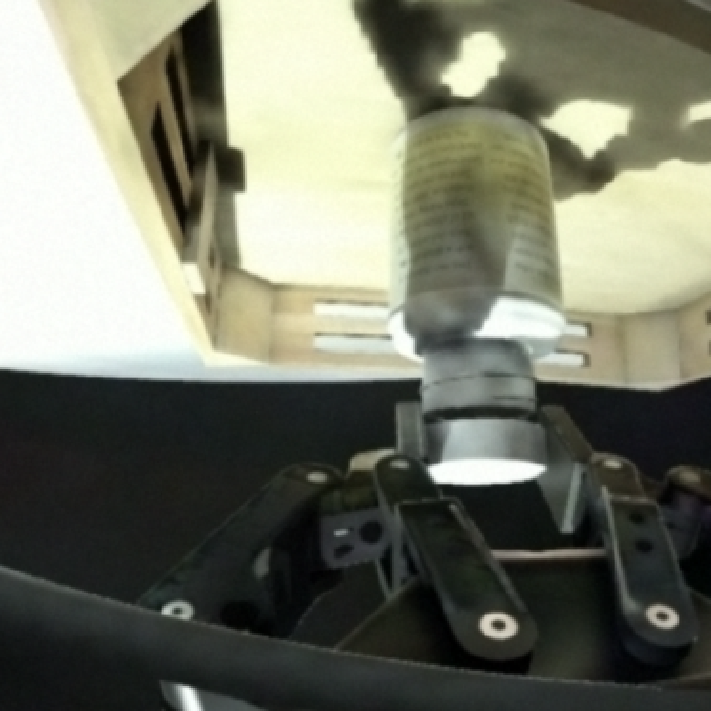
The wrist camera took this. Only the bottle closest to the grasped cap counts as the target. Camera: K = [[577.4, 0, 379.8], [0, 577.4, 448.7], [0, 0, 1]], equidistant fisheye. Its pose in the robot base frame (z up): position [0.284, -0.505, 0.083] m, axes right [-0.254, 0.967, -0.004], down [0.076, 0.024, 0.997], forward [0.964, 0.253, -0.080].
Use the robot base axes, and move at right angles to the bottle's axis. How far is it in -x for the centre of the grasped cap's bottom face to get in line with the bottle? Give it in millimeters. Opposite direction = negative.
-4.2
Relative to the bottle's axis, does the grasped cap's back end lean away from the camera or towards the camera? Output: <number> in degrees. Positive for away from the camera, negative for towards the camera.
-8
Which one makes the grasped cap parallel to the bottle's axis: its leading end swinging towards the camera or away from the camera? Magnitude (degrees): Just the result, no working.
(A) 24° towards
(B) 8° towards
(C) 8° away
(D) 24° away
B
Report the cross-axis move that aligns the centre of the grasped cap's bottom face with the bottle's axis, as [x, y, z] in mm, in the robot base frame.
[4.2, 2.0, 0.0]
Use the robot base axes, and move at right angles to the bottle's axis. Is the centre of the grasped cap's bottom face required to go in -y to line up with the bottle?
no
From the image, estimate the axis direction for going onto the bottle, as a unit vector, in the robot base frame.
[0.00, 0.00, -1.00]
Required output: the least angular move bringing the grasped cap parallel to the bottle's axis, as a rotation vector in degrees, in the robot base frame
[-2, 8, 0]
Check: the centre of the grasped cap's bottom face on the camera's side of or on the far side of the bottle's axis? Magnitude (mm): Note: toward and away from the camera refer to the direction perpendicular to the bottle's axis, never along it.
Hard to tell from this view: somewhere between 16.0 mm to the camera's side and 2.0 mm to the far side. A closer look or another angle would help.
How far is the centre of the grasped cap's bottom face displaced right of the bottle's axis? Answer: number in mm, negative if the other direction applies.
-0.1
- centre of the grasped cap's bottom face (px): (479, 436)
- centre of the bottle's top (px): (479, 414)
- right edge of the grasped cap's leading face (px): (546, 434)
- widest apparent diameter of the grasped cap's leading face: 135 px
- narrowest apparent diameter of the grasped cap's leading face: 32 px
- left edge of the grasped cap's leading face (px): (412, 438)
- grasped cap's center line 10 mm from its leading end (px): (480, 469)
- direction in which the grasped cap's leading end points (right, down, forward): [0.01, -0.98, 0.22]
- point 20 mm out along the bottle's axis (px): (479, 479)
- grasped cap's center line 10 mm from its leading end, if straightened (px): (479, 469)
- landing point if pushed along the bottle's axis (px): (478, 412)
